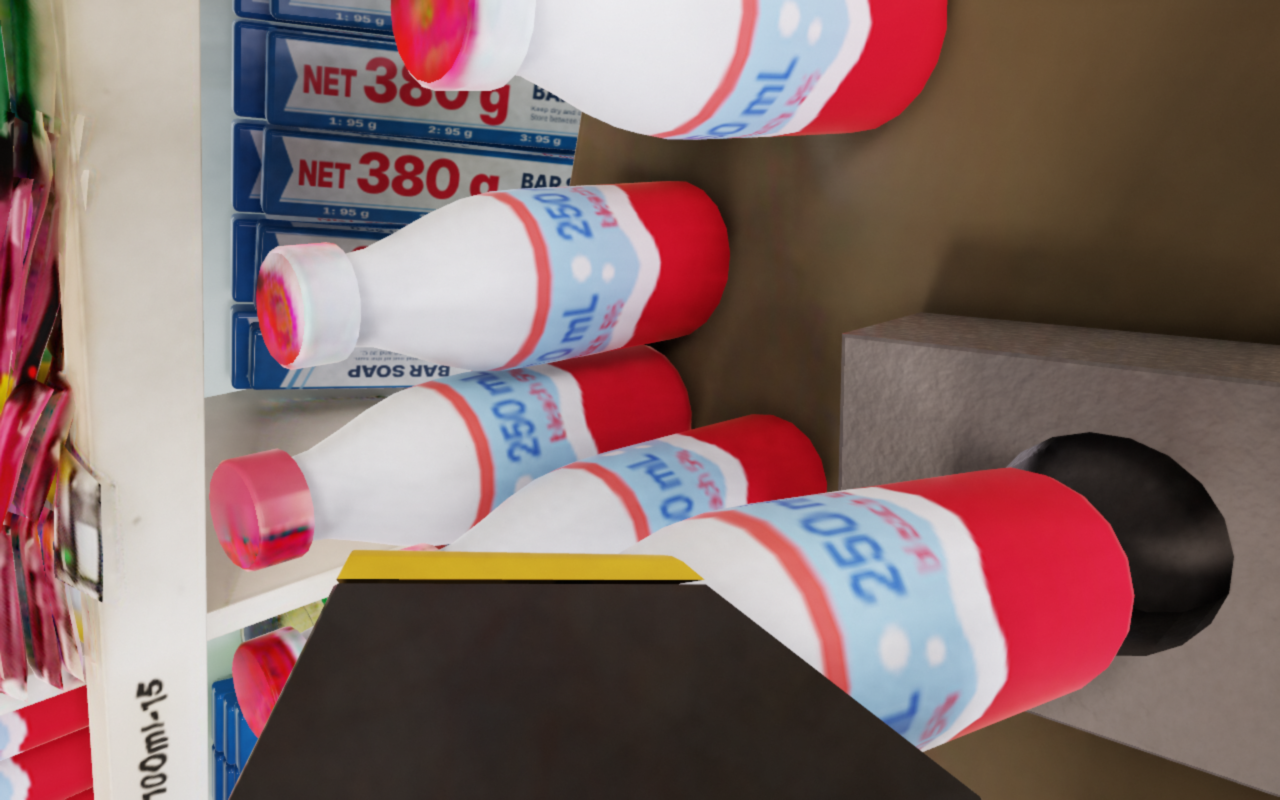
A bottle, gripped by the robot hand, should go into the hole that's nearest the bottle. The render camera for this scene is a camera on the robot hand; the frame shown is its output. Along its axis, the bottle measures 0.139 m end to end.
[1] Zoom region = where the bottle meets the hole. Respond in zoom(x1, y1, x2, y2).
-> zoom(620, 140, 1280, 800)
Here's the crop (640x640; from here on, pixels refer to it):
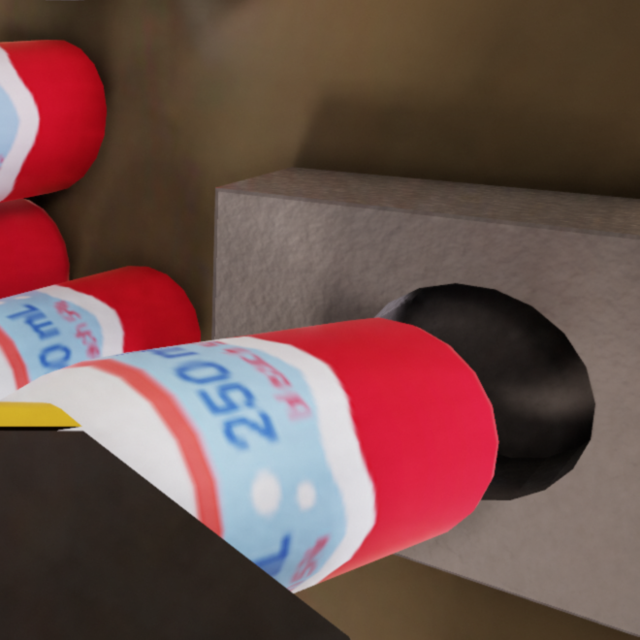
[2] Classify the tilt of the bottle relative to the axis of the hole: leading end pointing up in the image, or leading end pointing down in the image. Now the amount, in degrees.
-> down, 6.4 deg
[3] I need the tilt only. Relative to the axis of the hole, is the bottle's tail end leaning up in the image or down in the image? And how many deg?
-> up, 6.4 deg
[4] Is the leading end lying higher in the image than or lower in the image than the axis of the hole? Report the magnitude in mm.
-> lower, 7.3 mm
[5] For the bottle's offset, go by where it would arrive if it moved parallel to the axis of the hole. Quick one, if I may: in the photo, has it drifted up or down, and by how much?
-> Down, 7.3 mm
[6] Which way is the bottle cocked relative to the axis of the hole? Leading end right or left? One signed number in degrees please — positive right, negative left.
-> +10.9
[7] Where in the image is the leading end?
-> (395, 424)
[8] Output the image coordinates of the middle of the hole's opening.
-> (464, 393)
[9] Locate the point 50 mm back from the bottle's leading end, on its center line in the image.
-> (236, 465)
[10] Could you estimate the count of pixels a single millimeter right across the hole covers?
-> 5.2
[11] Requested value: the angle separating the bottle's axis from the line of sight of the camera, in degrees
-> 33.8 deg
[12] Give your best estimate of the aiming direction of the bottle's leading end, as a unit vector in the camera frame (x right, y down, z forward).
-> [0.79, -0.04, 0.61]
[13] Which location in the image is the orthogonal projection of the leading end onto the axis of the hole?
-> (449, 405)
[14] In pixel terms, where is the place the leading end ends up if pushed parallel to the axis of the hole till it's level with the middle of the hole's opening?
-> (410, 412)
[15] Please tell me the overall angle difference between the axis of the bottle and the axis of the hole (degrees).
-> 12.6 deg
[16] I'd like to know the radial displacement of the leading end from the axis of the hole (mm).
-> 12.7 mm
